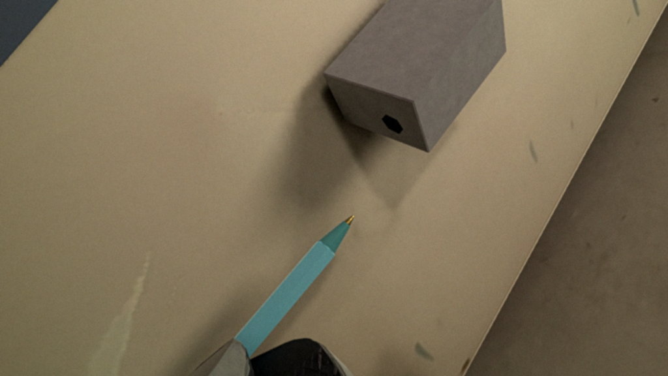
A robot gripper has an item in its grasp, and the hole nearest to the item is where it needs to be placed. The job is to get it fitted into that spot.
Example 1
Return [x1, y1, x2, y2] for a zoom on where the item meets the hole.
[320, 80, 560, 320]
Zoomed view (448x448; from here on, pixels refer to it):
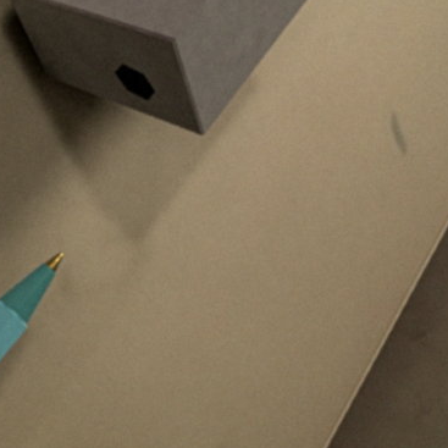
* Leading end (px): (61, 253)
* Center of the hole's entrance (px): (135, 82)
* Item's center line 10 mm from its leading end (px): (24, 296)
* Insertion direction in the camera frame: [0.61, -0.75, 0.27]
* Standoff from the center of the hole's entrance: 32.4 mm
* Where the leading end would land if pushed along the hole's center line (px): (166, 120)

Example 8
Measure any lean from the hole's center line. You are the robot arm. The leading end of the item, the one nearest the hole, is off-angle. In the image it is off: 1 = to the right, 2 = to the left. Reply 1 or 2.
1

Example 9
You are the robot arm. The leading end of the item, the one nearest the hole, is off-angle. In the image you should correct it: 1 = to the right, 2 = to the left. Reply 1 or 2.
2

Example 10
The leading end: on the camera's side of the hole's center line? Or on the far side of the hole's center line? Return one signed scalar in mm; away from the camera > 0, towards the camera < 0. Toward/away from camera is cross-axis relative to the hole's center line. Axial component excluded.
4.3

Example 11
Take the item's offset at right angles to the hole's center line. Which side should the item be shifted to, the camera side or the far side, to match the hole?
The camera side, 4.3 mm.

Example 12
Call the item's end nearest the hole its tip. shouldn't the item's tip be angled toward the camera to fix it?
no
